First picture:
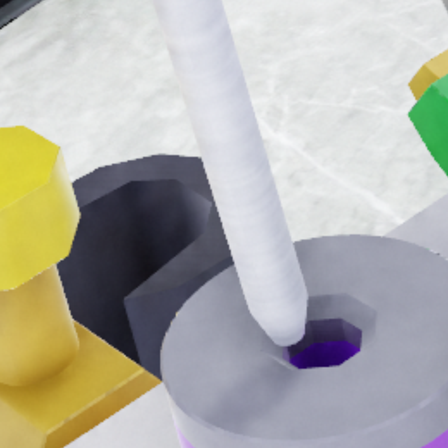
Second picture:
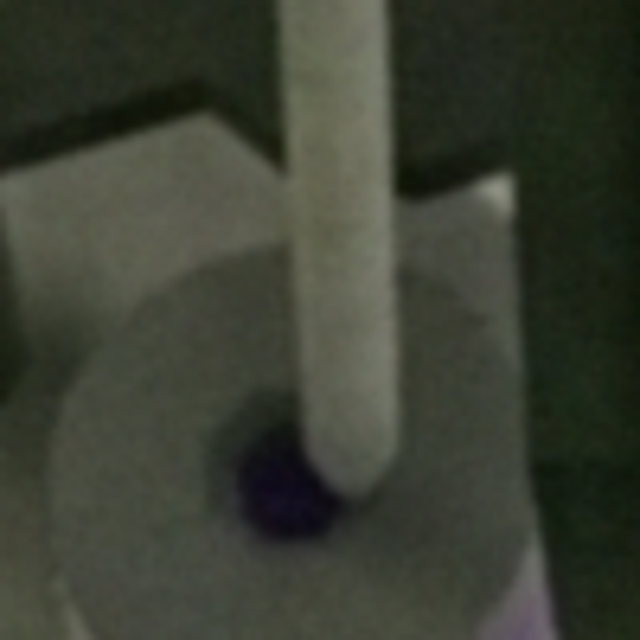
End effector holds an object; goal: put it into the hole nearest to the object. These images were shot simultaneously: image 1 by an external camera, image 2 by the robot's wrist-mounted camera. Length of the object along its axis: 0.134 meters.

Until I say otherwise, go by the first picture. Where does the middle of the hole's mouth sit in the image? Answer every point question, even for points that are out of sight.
(319, 330)

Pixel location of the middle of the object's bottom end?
(289, 337)

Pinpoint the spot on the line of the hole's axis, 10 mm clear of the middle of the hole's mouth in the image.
(298, 236)

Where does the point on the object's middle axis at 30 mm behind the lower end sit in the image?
(200, 43)

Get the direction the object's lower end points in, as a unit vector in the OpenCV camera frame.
[0.25, 0.82, 0.52]

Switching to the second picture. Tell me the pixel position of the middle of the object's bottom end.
(353, 474)

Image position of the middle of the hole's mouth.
(292, 469)

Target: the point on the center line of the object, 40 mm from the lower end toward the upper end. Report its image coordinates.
(335, 83)

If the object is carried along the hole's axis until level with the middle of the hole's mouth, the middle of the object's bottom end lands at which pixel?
(356, 496)

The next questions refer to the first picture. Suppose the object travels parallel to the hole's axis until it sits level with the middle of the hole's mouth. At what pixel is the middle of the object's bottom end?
(294, 359)

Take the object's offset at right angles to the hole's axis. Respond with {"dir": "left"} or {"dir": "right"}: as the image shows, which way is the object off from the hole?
{"dir": "left"}

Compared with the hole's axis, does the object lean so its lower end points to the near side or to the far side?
Far side

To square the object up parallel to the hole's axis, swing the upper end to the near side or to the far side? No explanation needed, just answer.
Far side

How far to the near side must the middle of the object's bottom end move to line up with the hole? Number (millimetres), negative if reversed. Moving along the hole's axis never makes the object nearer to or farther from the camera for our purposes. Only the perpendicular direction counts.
-3

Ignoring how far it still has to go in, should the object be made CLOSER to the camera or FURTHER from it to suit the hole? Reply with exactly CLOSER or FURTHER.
FURTHER
